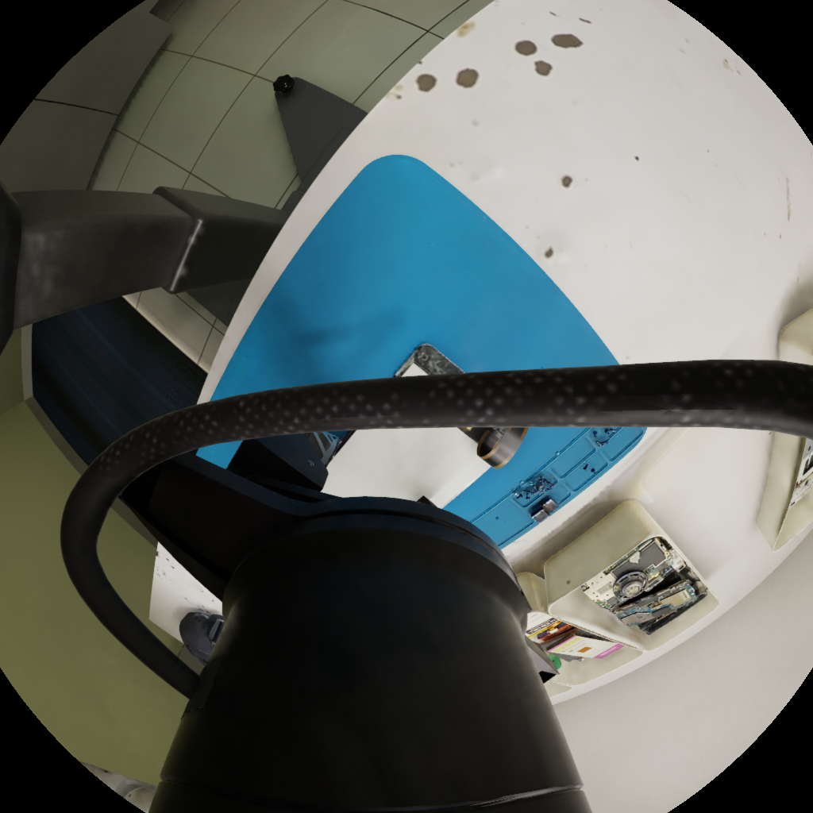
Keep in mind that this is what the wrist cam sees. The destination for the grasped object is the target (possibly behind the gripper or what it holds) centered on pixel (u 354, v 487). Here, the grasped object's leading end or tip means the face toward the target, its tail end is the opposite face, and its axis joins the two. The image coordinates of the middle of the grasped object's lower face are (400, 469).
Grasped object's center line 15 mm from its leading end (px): (397, 486)
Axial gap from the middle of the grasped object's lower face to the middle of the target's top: 1.0 mm
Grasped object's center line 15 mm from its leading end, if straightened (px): (396, 486)
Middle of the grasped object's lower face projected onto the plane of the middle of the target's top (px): (400, 468)
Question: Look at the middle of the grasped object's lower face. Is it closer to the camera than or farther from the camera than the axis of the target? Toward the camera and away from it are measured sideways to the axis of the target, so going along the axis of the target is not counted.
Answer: Closer
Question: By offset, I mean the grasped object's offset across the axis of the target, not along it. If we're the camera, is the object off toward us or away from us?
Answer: toward us
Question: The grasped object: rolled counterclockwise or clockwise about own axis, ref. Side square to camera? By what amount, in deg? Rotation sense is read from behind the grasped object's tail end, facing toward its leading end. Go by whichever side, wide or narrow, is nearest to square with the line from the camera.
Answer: Clockwise, 29°
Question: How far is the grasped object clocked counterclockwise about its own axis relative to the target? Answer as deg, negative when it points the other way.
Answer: 3
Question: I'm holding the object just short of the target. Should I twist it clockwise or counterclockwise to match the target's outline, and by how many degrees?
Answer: Clockwise, 3 degrees.
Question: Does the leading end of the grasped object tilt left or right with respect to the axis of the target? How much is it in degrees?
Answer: Left, 1°
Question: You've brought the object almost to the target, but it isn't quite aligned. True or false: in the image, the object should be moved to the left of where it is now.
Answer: True
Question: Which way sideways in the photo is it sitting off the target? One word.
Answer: right
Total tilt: 1°
